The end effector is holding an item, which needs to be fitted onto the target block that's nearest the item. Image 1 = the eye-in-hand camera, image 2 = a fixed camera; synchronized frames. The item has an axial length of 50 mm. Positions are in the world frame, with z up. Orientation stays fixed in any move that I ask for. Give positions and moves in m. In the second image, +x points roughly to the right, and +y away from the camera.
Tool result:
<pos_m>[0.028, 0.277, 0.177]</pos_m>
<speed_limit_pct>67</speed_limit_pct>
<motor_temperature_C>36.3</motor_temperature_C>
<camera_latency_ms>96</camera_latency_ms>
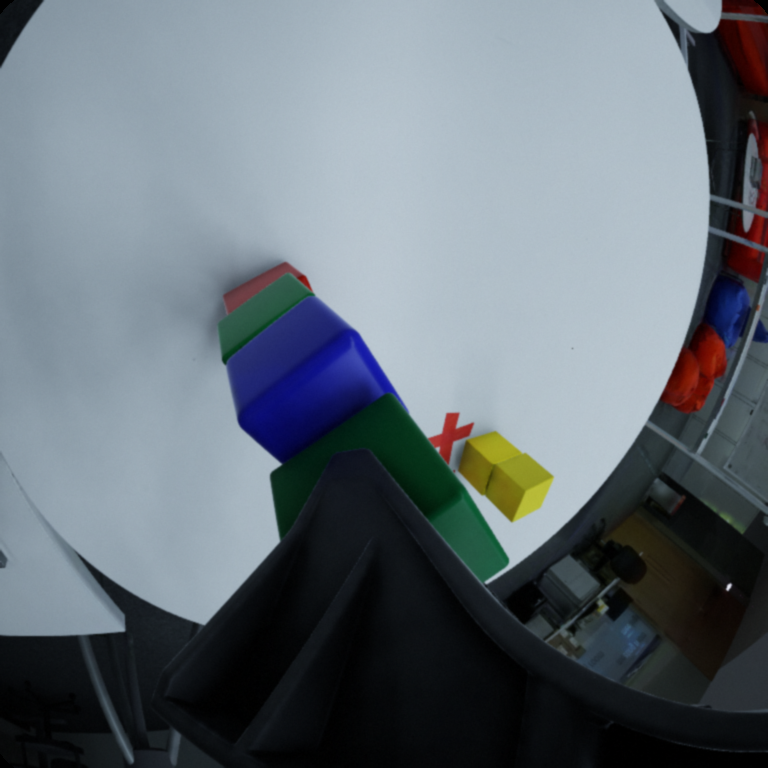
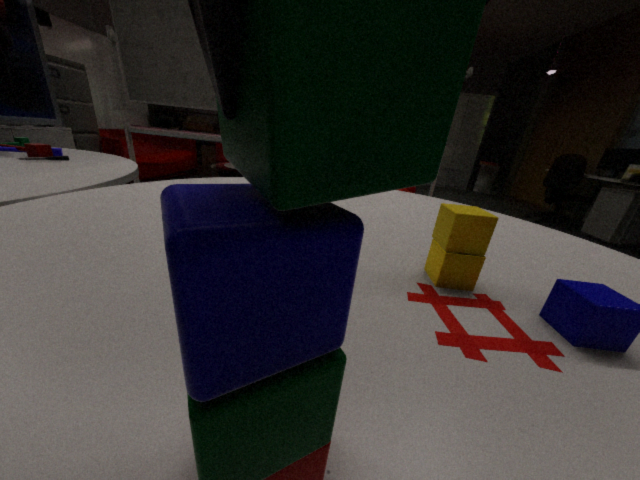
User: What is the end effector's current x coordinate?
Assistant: 0.028 m
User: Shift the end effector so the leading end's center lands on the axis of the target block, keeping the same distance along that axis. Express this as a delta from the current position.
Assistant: [-0.019, -0.007, 0.000]
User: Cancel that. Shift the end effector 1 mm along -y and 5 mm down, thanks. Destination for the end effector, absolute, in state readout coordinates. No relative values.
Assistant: [0.028, 0.276, 0.172]
